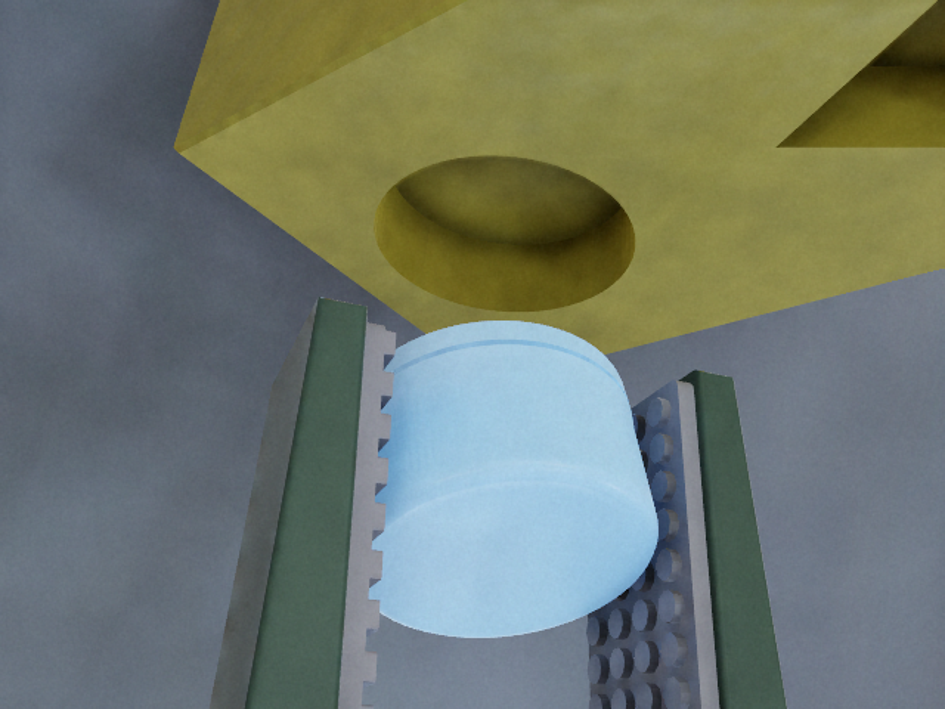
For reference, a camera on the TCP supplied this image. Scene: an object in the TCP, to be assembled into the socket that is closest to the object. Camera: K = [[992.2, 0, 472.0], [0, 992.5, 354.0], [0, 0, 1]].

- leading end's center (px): (485, 420)
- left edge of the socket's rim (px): (373, 229)
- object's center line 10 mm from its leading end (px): (495, 492)
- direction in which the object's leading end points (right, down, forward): [-0.10, -0.72, 0.69]
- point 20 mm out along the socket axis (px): (488, 386)
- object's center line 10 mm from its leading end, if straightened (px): (476, 504)
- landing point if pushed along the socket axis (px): (503, 242)
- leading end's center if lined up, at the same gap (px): (485, 419)
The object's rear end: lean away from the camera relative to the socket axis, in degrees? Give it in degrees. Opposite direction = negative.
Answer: -15.3
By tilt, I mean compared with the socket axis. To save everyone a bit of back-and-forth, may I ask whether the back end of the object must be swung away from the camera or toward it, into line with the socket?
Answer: Away
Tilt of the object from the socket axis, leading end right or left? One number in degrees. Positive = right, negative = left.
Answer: -10.8
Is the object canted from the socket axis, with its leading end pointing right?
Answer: no
